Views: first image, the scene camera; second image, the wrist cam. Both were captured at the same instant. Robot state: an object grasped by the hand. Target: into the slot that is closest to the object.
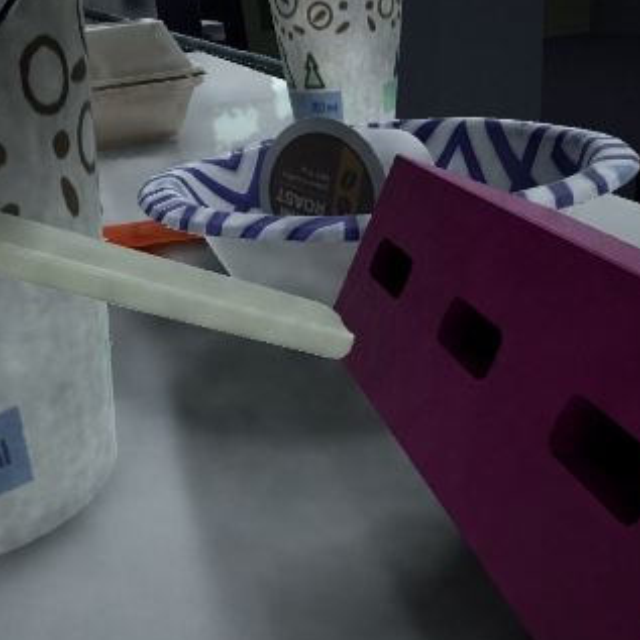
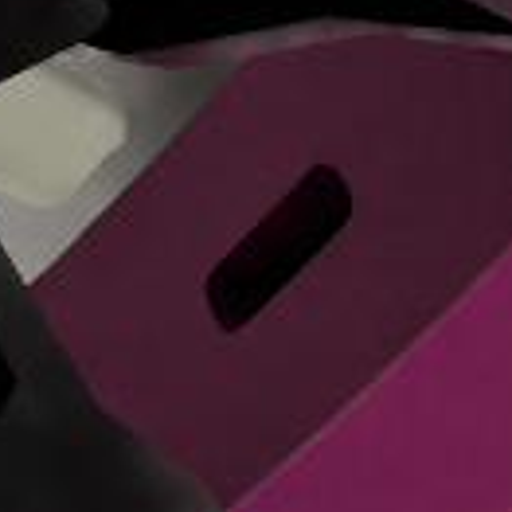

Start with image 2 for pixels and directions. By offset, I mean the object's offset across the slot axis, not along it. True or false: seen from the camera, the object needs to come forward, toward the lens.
True

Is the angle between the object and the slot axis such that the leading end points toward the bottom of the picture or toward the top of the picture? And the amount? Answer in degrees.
0 degrees
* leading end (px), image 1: [343, 334]
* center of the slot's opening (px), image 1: [467, 336]
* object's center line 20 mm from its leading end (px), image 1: [188, 292]
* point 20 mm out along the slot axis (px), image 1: [329, 295]
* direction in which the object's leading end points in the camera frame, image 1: [0.93, 0.26, 0.28]
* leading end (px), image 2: [93, 160]
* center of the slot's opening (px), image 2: [277, 247]
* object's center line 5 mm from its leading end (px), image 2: [43, 134]
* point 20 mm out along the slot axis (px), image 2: [95, 159]
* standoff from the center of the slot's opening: 17 mm
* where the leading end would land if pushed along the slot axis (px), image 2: [245, 234]
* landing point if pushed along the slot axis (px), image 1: [462, 367]
